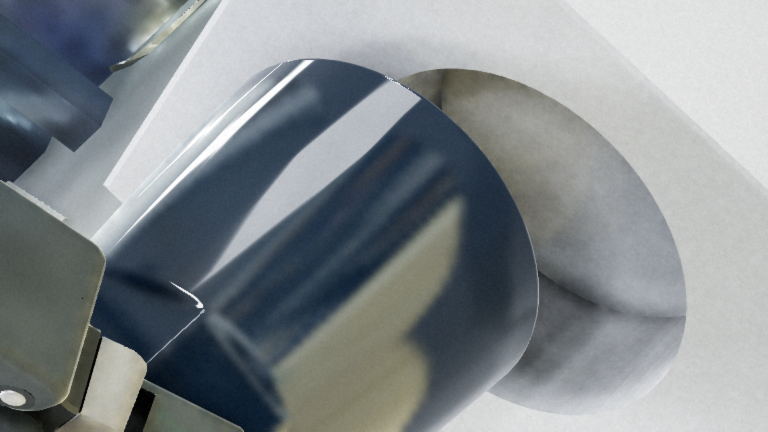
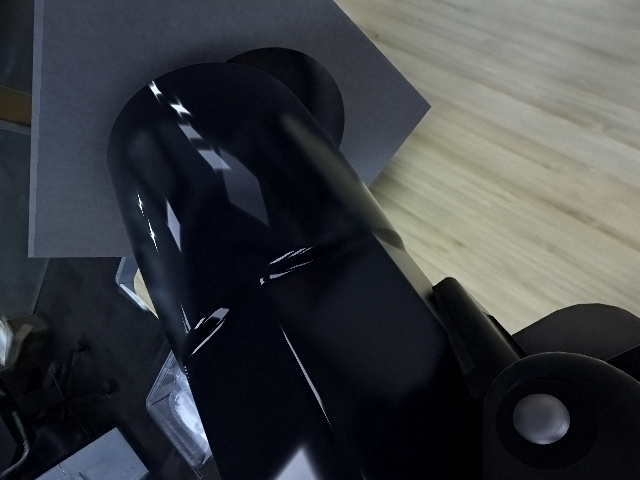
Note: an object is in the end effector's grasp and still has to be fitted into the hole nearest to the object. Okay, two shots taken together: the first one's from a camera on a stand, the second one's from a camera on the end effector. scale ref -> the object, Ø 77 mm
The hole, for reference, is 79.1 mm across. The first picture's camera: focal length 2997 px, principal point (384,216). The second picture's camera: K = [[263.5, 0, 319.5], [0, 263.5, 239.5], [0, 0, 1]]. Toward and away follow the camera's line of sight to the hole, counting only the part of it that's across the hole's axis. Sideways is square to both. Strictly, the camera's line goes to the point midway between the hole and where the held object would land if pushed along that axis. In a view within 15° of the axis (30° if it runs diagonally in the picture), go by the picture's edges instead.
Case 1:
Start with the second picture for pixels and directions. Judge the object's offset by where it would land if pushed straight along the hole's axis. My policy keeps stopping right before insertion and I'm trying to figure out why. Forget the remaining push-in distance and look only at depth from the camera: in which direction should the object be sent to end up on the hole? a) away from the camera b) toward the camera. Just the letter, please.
a

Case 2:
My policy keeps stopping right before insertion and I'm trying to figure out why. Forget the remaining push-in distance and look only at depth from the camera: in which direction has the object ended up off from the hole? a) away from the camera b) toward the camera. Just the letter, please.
b

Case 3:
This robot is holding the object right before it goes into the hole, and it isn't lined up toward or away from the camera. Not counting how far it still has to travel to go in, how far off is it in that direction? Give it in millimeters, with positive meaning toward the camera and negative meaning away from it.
+11.5 mm

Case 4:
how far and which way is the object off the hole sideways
21.1 mm left

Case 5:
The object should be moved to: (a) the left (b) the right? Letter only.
b
